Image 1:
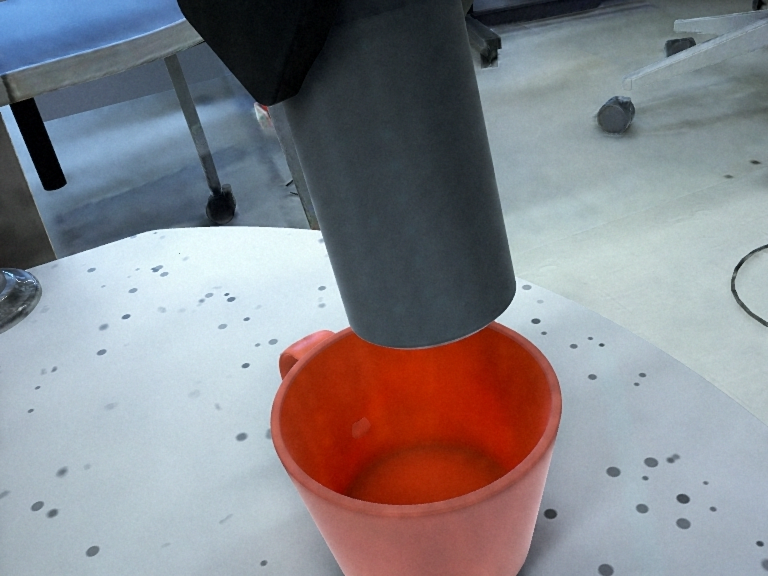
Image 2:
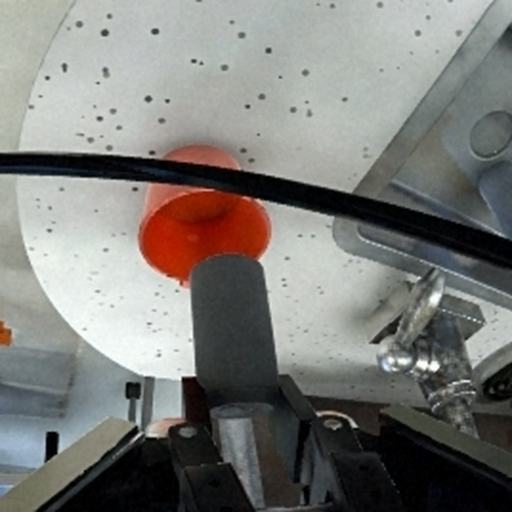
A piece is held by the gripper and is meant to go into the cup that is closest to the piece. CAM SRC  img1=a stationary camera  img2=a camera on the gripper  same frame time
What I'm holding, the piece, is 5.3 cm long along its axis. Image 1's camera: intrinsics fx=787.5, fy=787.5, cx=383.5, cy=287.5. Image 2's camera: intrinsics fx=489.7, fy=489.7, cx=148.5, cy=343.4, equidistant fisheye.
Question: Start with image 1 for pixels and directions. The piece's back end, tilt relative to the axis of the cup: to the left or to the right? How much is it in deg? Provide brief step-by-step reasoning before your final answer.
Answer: Leading end at (433, 310)
30 mm back along its center line: (390, 136)
If it were straight, that would be at (415, 141)
The difference has a component of 23.8 px to the left
At about 6.88 px/mm, that's 23.8 / 6.88 = 3.5 mm
Its back end leans asin(3.5 / 30) = 7° that way, so its leading end points to the right
=> left, 7 deg
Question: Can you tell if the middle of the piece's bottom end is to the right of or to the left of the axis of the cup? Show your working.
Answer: Leading end at (433, 310), cup at (413, 395)
Gap along the axis ≈ 28.9 mm
Pushed straight in, it lands at (447, 435)
Its miss has a component of 29.2 px to the right
Scale that way ≈ 5.23 px/mm
Offset = 29.2 / 5.23 = 5.6 mm
=> right
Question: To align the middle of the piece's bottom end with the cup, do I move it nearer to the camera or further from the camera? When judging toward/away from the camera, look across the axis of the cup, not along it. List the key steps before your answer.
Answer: Image 1: leading end at (433, 310), cup at (413, 395)
Image 2: leading end at (226, 270), cup at (205, 240)
Let g be the gap along the axis, d the offset away from image 1's camera, and s the offset to the right in image 1
s ≈ 5.6 mm
In image 1 it looks 13.4 mm out along the axis: 0.74 g + 0.67 d - 0.02 s = 13.4
In image 2 it looks 5.8 mm across the axis (right is positive): -0.78 d - 0.62 s = 5.8
Solving: g = 29.0 mm, d = -11.9 mm
=> further
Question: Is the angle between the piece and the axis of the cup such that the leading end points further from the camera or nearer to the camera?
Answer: nearer
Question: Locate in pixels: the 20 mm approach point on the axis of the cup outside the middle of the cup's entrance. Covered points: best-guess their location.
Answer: (401, 315)
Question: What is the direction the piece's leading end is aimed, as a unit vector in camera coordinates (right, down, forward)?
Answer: [0.24, 0.87, 0.43]
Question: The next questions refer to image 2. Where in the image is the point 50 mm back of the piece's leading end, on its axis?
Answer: (239, 401)
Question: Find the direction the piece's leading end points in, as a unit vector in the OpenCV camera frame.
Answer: [-0.03, -0.92, 0.38]
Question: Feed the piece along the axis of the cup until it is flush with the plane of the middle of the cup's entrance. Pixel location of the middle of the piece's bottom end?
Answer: (216, 218)
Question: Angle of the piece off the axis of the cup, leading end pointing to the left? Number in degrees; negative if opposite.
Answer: -3
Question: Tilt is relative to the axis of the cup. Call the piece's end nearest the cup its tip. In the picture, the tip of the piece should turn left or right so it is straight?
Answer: left
